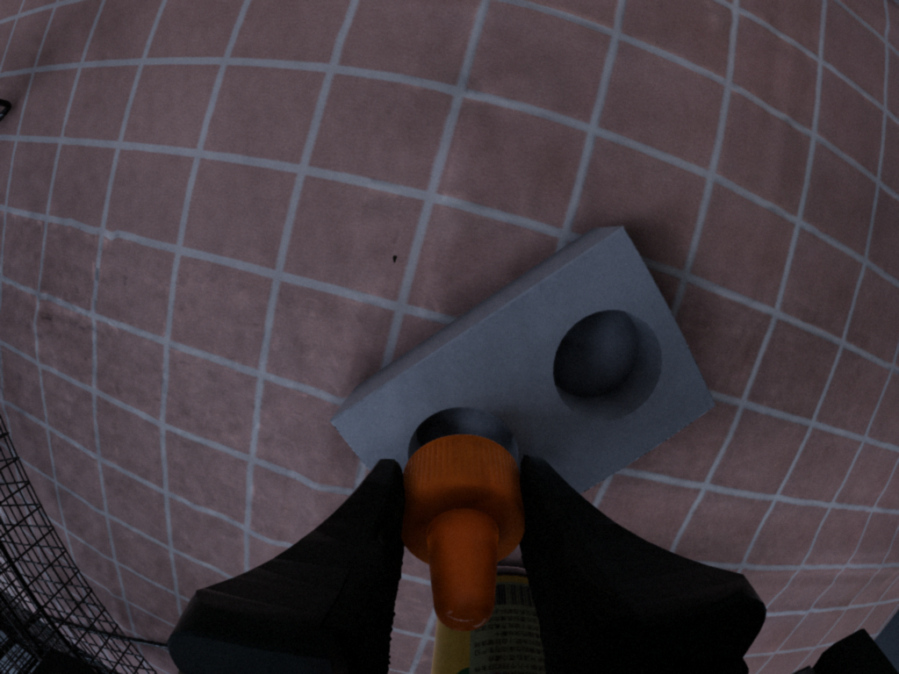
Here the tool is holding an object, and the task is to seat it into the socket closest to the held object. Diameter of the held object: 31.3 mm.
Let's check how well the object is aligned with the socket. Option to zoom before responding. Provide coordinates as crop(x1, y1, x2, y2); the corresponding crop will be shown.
crop(340, 310, 680, 650)
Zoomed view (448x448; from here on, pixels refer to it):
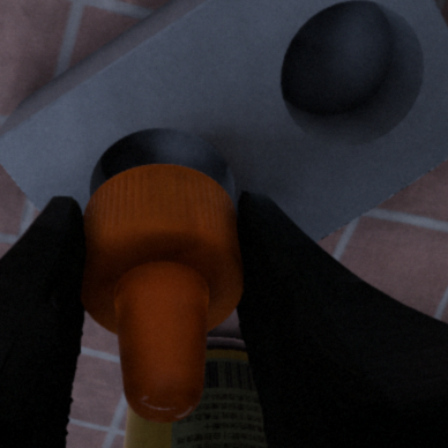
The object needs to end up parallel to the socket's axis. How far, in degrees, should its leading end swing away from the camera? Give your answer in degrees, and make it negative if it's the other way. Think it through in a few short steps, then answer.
If it were straight, the object would be seen about 31° from end-on
It's seen about 39° from end-on
Its back end leans 39 - 31 = 8° away from the camera, so its leading end points toward the camera
Answer: 8
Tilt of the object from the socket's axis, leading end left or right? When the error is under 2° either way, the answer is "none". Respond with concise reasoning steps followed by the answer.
Leading end at (159, 226)
30 mm back along its center line: (164, 337)
If it were straight, that would be at (153, 320)
The difference has a component of 12.1 px right
At about 6.23 px/mm, that's 12.1 / 6.23 = 1.9 mm
Its back end leans asin(1.9 / 30) = 4° that way, so its leading end points left
Answer: left
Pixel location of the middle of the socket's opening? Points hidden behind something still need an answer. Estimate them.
(162, 195)
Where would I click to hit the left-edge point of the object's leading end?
(82, 223)
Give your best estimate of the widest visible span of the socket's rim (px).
145
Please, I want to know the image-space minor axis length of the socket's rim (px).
126
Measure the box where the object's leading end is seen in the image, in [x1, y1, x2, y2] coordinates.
[82, 162, 236, 280]
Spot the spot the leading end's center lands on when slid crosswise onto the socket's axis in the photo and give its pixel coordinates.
(160, 227)
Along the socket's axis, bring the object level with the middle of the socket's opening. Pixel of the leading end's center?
(161, 194)
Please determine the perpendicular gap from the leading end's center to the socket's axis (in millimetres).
0.2
